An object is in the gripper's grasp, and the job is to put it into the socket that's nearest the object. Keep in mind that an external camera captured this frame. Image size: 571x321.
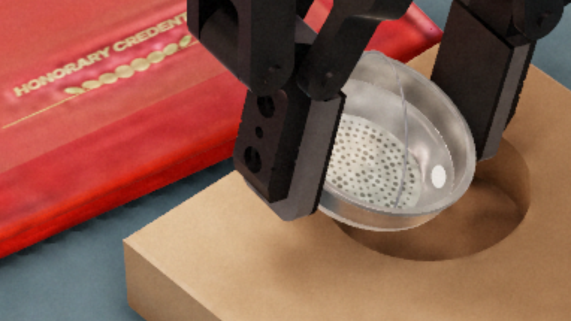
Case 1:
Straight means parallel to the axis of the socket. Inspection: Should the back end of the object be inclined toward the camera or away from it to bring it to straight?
The back end should be inclined 4° away from the camera.
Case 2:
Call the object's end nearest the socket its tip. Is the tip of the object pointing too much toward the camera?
No
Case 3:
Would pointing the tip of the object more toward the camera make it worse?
No
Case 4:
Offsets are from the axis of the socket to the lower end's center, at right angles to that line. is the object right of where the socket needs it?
no
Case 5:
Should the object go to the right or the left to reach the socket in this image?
The right
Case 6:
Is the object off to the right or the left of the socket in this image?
The left
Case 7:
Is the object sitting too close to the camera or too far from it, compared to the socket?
Too close
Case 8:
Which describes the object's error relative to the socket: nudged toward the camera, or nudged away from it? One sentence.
It's nudged toward the camera.
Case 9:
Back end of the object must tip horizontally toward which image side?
Left
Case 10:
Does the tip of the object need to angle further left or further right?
Further right
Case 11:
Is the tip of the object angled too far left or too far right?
Too far left
